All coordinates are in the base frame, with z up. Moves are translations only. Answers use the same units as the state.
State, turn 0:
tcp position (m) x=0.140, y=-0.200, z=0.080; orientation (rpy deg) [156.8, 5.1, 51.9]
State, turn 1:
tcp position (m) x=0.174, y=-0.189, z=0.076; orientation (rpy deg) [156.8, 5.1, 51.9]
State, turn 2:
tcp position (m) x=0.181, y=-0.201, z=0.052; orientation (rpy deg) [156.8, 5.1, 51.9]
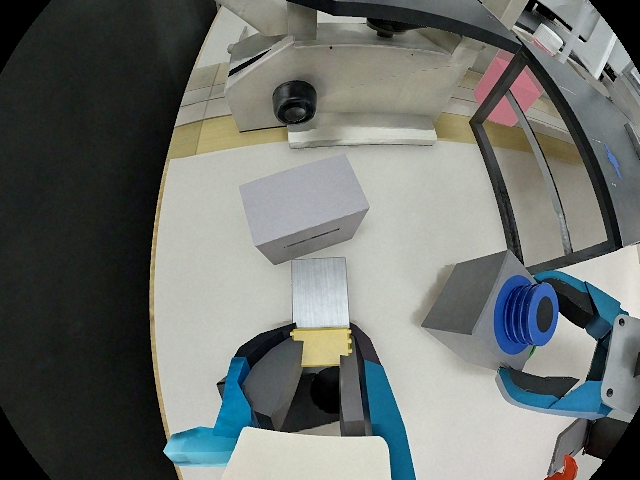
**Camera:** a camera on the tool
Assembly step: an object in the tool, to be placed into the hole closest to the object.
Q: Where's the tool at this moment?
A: x=0.181, y=-0.201, z=0.052
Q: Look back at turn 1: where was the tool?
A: x=0.174, y=-0.189, z=0.076
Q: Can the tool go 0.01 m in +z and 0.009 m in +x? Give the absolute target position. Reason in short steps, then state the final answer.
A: Now at x=0.181, y=-0.201, z=0.052
Move by x=0.009, y=0.000, z=0.010
x: 0.181 + 0.009 = 0.190
y: -0.201 + 0.000 = -0.201
z: 0.052 + 0.010 = 0.062
Final answer: x=0.190, y=-0.201, z=0.062
